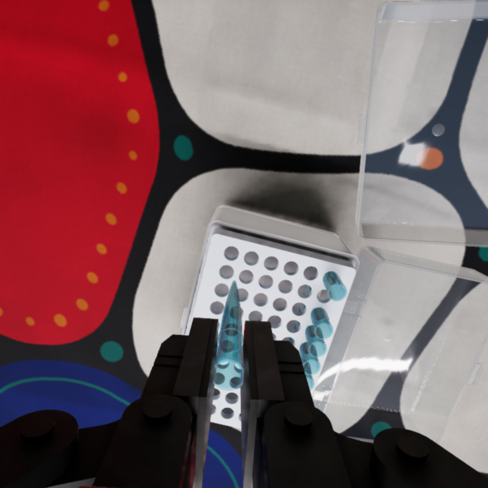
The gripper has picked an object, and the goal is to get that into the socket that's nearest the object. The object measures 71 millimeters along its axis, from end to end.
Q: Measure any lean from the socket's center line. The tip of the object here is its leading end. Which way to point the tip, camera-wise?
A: Toward the camera.

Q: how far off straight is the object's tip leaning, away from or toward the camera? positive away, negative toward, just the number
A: +2°

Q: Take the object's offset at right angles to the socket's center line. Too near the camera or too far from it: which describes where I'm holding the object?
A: Too near the camera.

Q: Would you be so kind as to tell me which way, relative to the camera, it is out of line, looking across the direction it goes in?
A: Toward the camera

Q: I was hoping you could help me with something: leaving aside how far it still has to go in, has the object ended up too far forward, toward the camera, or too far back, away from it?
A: forward

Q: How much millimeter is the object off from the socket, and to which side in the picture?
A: 3.0 mm to the right

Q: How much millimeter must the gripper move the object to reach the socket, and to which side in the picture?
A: 3.0 mm to the left

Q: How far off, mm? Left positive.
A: -3.0 mm
